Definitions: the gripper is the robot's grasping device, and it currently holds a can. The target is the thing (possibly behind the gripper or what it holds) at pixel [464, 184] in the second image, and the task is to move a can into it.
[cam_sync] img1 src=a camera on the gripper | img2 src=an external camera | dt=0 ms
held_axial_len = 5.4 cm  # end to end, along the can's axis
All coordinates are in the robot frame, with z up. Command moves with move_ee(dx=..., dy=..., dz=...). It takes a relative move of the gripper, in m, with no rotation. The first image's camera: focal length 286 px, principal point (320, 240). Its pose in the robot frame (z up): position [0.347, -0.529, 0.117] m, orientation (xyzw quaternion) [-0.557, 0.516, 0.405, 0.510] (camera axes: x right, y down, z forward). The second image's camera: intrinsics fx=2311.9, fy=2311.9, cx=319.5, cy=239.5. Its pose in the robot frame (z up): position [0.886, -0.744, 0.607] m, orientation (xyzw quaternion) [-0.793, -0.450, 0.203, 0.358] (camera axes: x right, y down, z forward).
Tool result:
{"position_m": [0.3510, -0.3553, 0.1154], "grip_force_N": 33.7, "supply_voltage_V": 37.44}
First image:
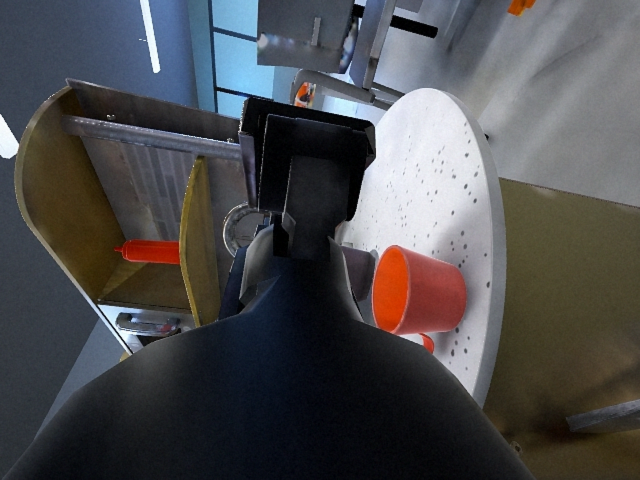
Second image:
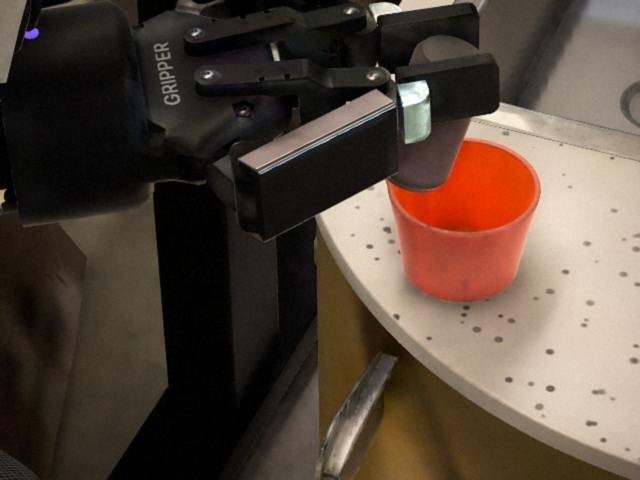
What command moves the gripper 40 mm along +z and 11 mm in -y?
move_ee(dx=0.0000, dy=-0.0110, dz=0.0400)
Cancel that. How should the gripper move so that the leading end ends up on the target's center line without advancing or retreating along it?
move_ee(dx=-0.0061, dy=0.0288, dz=0.0000)
